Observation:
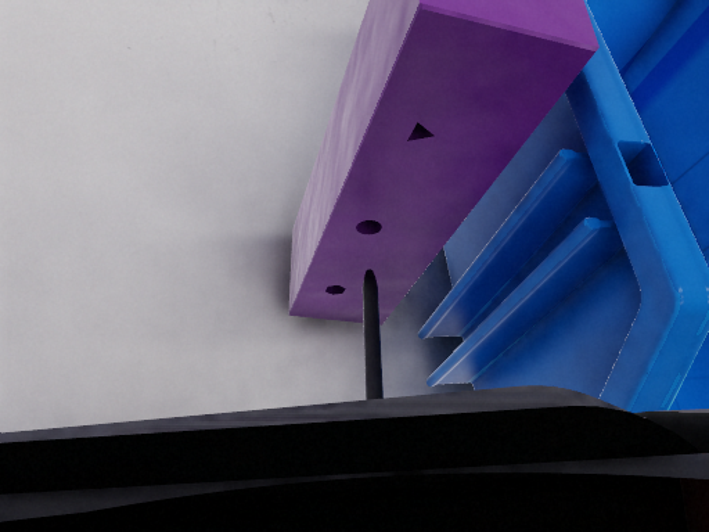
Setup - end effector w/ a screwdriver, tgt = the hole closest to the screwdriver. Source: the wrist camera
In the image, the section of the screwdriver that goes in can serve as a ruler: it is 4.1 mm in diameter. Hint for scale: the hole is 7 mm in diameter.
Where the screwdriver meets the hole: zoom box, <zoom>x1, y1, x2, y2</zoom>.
<zoom>250, 170, 470, 390</zoom>
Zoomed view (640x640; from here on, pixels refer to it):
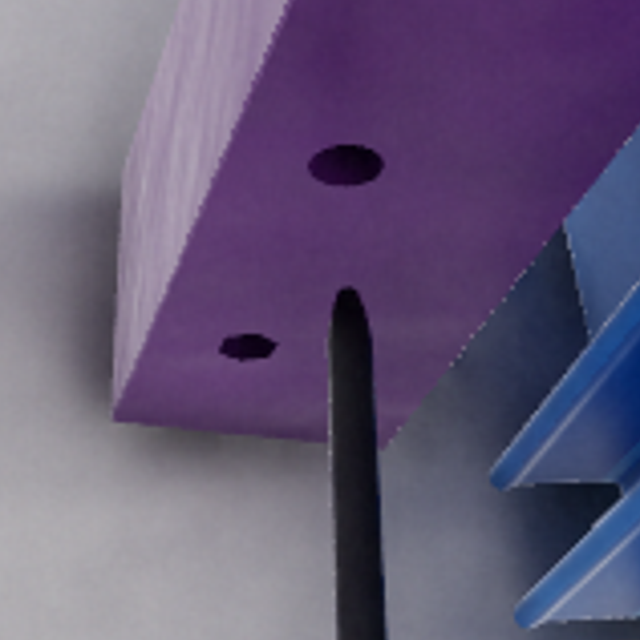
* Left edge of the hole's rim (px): (308,167)
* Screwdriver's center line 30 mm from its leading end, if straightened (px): (357,599)
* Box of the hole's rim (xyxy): [308, 144, 384, 186]

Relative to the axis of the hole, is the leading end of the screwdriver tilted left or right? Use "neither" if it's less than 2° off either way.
neither

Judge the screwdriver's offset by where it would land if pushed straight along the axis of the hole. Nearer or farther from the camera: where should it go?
nearer

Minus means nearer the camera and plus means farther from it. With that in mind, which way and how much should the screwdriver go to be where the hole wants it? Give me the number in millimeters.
-6.7 mm
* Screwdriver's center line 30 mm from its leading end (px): (359,578)
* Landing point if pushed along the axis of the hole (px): (345,204)
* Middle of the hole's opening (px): (346,166)

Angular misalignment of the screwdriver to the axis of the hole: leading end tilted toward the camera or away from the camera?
Away

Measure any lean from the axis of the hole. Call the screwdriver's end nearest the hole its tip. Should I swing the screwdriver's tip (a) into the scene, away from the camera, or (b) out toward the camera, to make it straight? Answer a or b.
b
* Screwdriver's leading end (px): (347,290)
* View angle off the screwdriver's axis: 52°
